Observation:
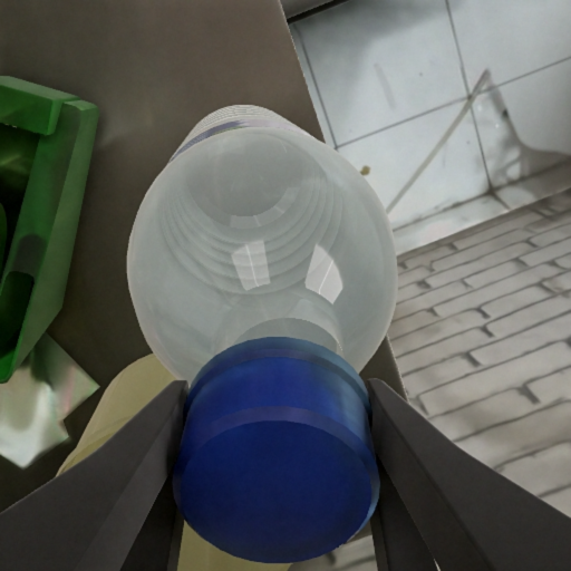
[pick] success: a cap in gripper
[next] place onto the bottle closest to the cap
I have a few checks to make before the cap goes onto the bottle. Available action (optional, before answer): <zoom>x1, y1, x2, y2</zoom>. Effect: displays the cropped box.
<zoom>110, 241, 440, 571</zoom>
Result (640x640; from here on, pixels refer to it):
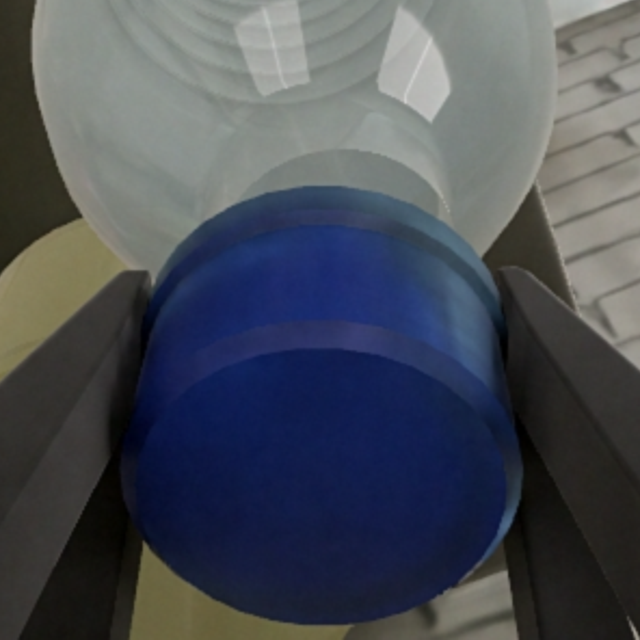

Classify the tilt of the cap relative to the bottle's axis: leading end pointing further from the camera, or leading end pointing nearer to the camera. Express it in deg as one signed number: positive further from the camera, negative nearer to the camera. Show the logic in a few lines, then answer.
Leading end at (325, 341)
20 mm back along its center line: (320, 496)
If it were straight, that would be at (345, 474)
The difference has a component of 19.0 px further from the camera
At about 10.09 px/mm, that's 19.0 / 10.09 = 1.9 mm
Its tail end leans asin(1.9 / 20) = 5° that way, so its leading end points nearer to the camera
So: -5

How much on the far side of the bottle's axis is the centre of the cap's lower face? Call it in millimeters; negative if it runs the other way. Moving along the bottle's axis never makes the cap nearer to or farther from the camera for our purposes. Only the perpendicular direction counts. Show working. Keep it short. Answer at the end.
Leading end at (325, 341), bottle at (338, 262)
Gap along the axis ≈ 11.1 mm
Pushed straight on, it lands at (316, 286)
Its miss has a component of 19.4 px further from the camera
Scale that way ≈ 8.29 px/mm
Offset = 19.4 / 8.29 = 2.3 mm
So: 2.3

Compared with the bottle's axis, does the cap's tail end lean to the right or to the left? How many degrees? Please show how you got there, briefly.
Leading end at (325, 341)
20 mm back along its center line: (320, 496)
If it were straight, that would be at (345, 474)
The difference has a component of 28.1 px to the left
At about 12.27 px/mm, that's 28.1 / 12.27 = 2.3 mm
Its tail end leans asin(2.3 / 20) = 7° that way, so its leading end points to the right
So: left, 7 degrees

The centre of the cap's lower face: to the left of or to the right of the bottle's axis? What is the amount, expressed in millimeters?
left, 2.7 mm

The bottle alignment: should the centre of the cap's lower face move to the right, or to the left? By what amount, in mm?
right, 2.7 mm

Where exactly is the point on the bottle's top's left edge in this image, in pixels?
(216, 284)

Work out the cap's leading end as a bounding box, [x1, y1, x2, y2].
[145, 186, 505, 477]

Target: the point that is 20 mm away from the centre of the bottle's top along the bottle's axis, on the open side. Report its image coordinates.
(358, 367)

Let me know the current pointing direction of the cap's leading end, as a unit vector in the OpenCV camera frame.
[0.01, -0.43, 0.90]

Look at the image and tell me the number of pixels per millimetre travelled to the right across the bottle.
9.4

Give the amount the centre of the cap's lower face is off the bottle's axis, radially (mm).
3.6 mm
